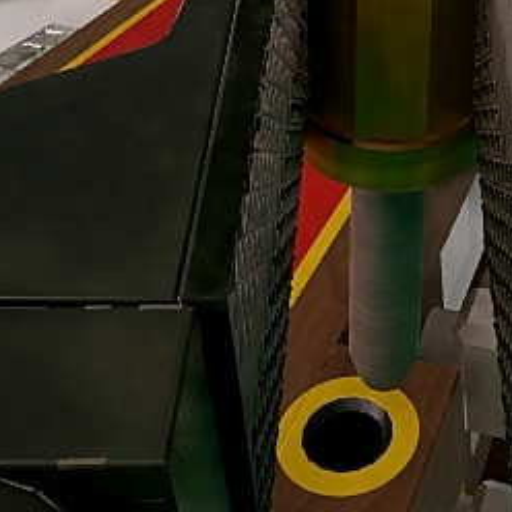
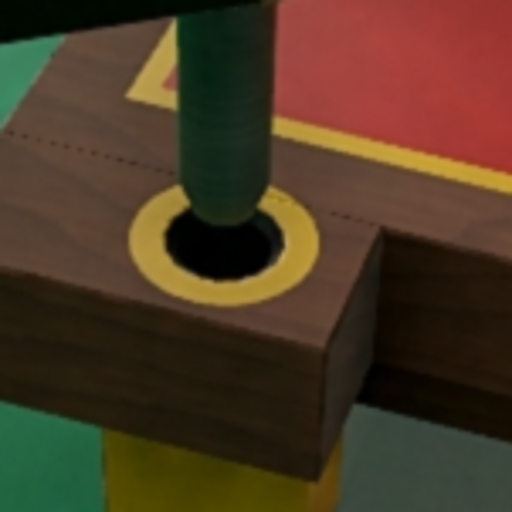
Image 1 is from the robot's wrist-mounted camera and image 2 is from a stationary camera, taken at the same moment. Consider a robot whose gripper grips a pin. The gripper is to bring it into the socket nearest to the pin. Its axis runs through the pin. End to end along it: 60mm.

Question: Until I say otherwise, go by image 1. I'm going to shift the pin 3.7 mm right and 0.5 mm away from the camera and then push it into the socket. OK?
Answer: No. That move goes the wrong way. Swing the pin's top 5.2° left, pivoting on its lower end. Move the pin 3.7 mm left and 0.5 mm away from the camera. Then guide it straight in.
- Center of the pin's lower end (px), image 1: (383, 375)
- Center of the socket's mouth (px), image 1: (347, 432)
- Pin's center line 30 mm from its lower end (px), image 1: (391, 72)
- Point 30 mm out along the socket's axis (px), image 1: (313, 150)
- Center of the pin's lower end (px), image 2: (224, 206)
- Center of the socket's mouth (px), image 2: (224, 239)
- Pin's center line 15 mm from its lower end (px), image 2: (226, 41)
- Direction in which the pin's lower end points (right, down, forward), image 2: [-0.14, 0.64, 0.76]
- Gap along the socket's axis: 6.6 mm
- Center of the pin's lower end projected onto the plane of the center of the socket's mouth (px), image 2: (223, 277)
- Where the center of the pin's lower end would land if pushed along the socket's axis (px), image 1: (388, 430)
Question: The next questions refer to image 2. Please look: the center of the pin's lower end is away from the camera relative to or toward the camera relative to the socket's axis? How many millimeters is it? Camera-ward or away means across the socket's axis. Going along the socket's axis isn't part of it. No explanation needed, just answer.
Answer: Toward, 3.8 mm
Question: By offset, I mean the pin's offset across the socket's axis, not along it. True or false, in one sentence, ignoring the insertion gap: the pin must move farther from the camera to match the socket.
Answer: True, it must move farther from the camera.
